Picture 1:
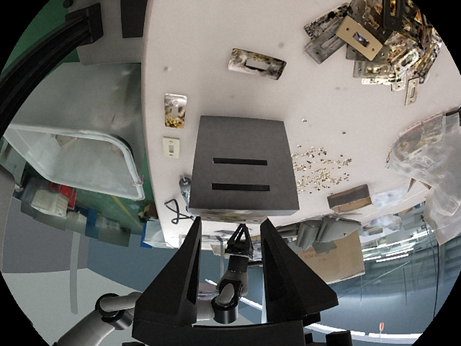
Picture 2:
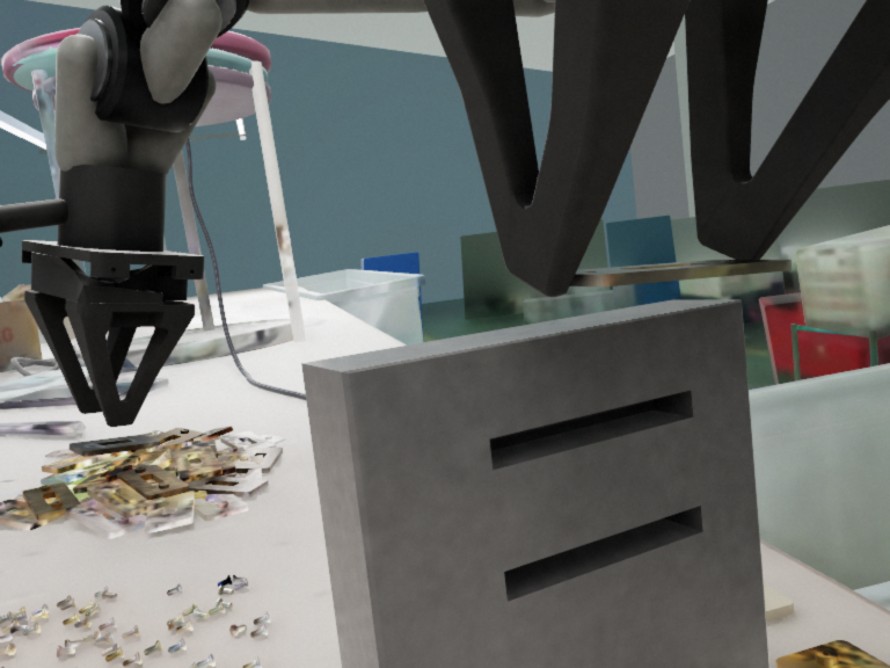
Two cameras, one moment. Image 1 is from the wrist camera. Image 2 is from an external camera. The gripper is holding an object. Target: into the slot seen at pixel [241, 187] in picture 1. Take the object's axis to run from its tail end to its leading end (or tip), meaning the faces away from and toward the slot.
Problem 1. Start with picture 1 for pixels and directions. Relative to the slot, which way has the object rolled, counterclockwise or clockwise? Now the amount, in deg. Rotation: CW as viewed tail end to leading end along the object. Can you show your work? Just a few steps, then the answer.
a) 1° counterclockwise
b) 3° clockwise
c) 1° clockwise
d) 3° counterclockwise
Across its leading end, its midline runs from (201, 219) to (261, 223)
Matched to the slot, that would run from (201, 220) to (261, 221)
So it's rolled about 3° clockwise
So: b
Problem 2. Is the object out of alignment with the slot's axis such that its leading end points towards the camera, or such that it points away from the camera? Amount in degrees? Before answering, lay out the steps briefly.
Leading end at (231, 221)
20 mm back along its center line: (233, 214)
If it were straight, that would be at (233, 215)
The difference has a component of 1.0 px away from the camera
At about 1.48 px/mm, that's 1.0 / 1.48 = 0.7 mm
Its tail end leans asin(0.7 / 20) = 2° that way, so its leading end points towards the camera
So: 2° towards
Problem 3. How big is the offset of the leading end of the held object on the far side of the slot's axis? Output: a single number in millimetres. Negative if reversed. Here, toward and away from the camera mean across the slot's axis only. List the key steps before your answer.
Picture 1: leading end at (231, 221), slot at (241, 187)
Picture 2: leading end at (625, 271), slot at (599, 427)
Let g be the gap along the axis, d the offset away from picture 1's camera, and s the offset to the right in picture 1
s ≈ 2.0 mm
In picture 1 it looks -27.1 mm out along the axis: 0.4 g + 0.92 d - 0.02 s = -27.1
In picture 2 it looks -0.9 mm out along the axis: 0.64 g + 0.03 d - 0.77 s = -0.9
Solving: g = 2.4 mm, d = -30.5 mm
So: -30.5
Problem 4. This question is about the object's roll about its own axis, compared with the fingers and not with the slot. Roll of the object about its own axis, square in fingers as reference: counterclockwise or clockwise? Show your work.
Across its leading end, its midline runs from (201, 219) to (261, 223)
Square in the fingers, that would run from (201, 221) to (261, 221)
So it's rolled about 4° clockwise
So: Clockwise
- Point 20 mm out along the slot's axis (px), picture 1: (244, 177)
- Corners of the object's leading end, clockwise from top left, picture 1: (201, 217), (261, 221), (261, 224), (201, 220)
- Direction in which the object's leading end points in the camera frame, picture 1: [-0.05, 0.49, 0.87]
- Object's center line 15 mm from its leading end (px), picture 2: (682, 271)
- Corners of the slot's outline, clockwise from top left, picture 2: (489, 439), (691, 390), (693, 416), (492, 470)
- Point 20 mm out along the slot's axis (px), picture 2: (672, 443)
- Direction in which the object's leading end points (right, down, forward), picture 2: [-0.49, -0.07, 0.87]
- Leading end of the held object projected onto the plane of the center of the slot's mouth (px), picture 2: (616, 271)
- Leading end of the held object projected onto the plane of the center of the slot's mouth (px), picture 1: (231, 222)
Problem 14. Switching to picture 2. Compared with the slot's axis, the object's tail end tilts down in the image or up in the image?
Down
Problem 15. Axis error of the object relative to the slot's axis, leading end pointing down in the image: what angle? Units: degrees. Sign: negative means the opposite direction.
-2
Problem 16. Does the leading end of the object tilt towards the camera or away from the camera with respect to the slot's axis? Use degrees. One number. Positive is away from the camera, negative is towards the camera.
-1
